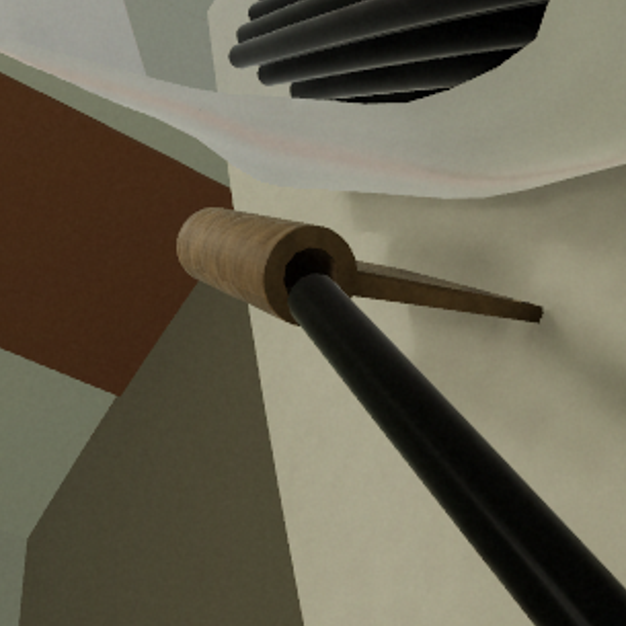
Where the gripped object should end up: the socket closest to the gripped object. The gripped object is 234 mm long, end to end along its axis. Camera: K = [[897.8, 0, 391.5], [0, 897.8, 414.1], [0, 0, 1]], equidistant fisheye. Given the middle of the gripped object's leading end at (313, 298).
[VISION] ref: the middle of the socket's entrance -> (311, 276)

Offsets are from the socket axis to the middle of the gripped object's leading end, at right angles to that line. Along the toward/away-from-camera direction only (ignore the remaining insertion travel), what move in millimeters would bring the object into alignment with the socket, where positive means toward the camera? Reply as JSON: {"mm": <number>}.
{"mm": -1.8}
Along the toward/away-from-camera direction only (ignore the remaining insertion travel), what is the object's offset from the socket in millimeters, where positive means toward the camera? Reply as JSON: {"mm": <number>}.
{"mm": 1.8}
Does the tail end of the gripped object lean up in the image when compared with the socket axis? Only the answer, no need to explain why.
no
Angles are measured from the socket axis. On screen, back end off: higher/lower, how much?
Lower, 13°
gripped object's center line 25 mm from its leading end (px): (369, 363)
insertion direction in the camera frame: [-0.46, -0.26, 0.85]
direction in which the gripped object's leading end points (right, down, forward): [-0.38, -0.46, 0.80]
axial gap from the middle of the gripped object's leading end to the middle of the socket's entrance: 8.0 mm
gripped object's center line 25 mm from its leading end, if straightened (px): (383, 325)
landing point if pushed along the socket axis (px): (295, 291)
